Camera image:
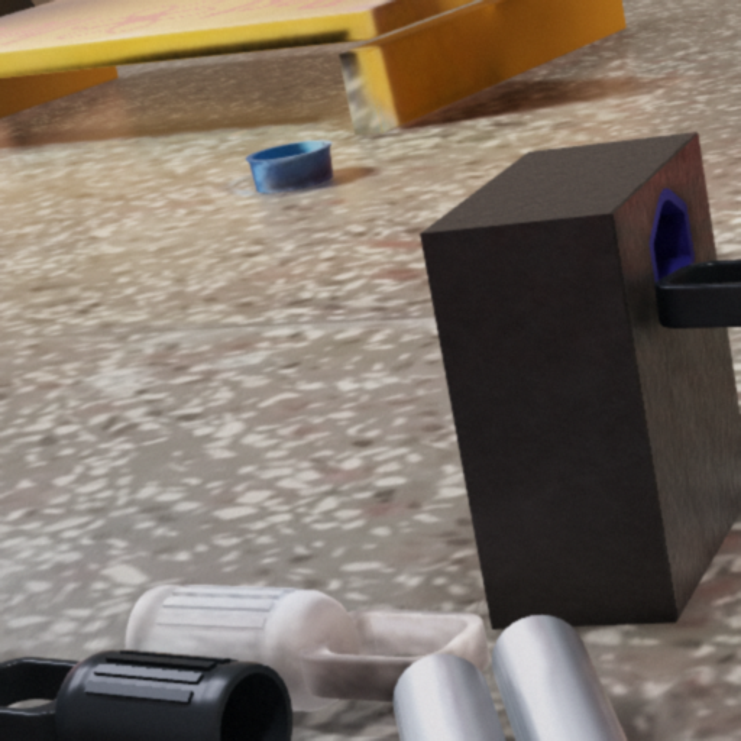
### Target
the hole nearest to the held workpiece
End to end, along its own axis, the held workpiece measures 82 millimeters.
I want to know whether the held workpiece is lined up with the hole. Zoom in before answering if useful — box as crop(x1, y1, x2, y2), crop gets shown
crop(411, 160, 741, 490)
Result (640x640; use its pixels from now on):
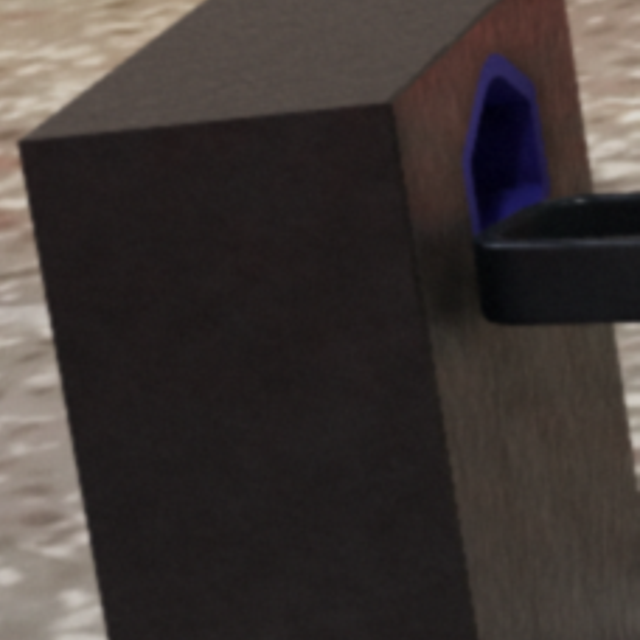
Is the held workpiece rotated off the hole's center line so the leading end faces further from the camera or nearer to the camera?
Further
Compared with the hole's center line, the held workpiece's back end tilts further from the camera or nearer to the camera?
Nearer
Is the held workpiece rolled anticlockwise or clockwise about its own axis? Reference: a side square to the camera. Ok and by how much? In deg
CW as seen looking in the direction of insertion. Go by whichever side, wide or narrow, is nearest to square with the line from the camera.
Anticlockwise, 13°
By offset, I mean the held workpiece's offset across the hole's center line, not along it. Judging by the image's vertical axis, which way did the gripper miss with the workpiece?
Down
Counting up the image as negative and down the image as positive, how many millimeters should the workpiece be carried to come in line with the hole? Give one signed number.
-10.3 mm
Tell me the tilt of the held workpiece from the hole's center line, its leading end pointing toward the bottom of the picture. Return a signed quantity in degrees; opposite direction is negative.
-3
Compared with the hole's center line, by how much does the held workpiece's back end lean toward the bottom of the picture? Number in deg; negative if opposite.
3
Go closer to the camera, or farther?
Farther.
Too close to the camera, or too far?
Too close.
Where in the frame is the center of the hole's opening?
(507, 174)
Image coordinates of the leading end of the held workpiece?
(502, 259)
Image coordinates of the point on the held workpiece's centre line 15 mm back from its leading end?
(617, 256)
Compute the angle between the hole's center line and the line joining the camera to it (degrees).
75°
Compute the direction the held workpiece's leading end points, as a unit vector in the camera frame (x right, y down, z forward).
[-0.85, 0.01, 0.53]
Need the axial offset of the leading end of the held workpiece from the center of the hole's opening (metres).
0.0025 m
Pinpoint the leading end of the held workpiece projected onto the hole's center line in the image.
(526, 172)
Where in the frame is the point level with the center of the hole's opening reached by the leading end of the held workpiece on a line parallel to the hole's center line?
(482, 261)
